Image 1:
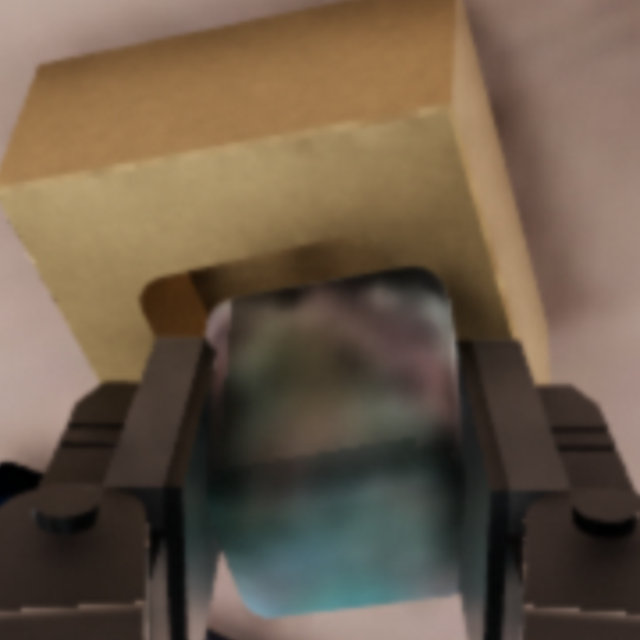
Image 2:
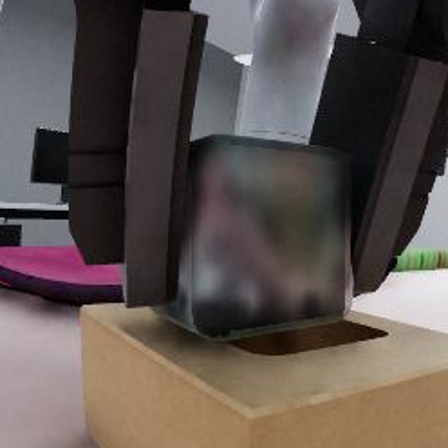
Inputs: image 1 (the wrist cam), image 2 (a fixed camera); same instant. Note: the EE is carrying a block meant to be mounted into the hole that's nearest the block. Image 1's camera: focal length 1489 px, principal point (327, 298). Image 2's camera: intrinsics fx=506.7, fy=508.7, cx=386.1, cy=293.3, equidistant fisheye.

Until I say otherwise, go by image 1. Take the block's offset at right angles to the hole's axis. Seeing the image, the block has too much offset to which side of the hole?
The right

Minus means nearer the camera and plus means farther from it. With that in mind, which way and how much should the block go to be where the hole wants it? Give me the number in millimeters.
+2.1 mm

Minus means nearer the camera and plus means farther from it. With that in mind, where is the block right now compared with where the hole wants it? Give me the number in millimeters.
-2.1 mm

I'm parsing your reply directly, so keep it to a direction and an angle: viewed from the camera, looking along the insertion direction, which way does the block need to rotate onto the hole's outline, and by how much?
counterclockwise 5°

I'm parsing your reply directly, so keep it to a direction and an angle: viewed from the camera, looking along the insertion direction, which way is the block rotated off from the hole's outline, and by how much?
clockwise 5°

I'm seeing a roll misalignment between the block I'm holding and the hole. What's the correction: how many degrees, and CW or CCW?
5° CCW

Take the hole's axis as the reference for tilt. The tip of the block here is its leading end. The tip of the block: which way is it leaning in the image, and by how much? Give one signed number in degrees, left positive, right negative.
4°

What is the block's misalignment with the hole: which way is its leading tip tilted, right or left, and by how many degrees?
Left, 4 degrees

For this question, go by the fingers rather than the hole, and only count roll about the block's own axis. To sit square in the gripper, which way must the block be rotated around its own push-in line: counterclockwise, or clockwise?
It must be rotated clockwise, by 11 degrees.

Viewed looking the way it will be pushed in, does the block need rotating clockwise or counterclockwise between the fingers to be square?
clockwise

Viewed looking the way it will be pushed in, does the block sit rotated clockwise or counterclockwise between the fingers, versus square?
counterclockwise
